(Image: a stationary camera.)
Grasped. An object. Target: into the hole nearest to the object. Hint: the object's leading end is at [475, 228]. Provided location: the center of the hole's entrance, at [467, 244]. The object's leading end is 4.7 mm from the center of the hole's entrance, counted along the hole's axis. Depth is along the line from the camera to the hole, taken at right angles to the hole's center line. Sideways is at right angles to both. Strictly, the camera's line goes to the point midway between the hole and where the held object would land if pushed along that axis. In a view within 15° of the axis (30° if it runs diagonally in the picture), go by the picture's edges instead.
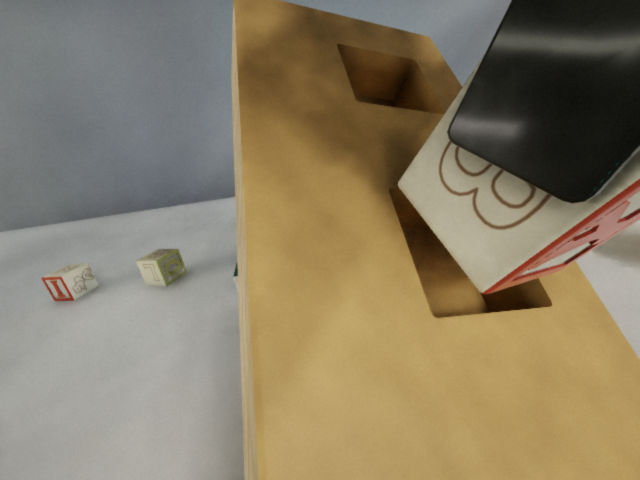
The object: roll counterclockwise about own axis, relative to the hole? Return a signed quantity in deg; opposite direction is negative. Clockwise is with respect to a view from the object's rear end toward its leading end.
+12

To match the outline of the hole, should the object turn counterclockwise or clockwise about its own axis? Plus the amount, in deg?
clockwise, 12 degrees

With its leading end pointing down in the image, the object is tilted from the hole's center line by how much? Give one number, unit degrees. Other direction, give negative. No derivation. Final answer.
+5

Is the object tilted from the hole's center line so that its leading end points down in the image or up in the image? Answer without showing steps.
down

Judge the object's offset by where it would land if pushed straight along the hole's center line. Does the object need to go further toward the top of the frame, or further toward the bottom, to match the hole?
Further toward the bottom

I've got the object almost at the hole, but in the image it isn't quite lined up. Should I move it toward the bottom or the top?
bottom

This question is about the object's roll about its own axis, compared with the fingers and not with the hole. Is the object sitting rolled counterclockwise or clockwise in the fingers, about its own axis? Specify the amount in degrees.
clockwise, 9 degrees

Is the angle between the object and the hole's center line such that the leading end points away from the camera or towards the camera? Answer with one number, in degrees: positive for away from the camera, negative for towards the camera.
-10

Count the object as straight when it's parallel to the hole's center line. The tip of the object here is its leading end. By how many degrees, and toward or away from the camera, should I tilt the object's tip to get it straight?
10 degrees, away from the camera.

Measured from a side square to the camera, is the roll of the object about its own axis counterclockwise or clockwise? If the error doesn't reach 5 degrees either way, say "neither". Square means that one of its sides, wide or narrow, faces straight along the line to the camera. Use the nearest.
clockwise

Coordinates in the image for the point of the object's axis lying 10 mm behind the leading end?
[509, 196]

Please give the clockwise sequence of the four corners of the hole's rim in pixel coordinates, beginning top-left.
[387, 187], [490, 193], [554, 306], [433, 318]

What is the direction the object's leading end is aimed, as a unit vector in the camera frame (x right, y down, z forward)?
[-0.35, 0.64, 0.69]

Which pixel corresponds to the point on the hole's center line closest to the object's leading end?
[480, 234]

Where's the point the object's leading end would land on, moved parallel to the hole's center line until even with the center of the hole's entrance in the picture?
[462, 239]
